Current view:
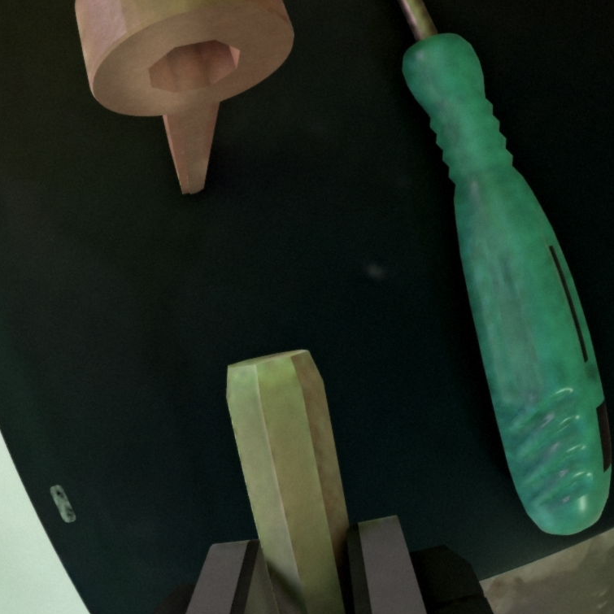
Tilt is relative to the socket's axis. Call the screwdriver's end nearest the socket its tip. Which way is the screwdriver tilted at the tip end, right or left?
Right

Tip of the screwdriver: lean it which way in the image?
Left

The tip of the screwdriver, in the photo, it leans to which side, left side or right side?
right

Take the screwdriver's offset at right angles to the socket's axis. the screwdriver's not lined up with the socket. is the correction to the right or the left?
to the right

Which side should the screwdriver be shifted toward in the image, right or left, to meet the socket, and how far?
Right, 1.7 mm

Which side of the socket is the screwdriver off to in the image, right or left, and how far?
Left, 1.7 mm

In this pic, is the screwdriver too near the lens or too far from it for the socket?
Too near
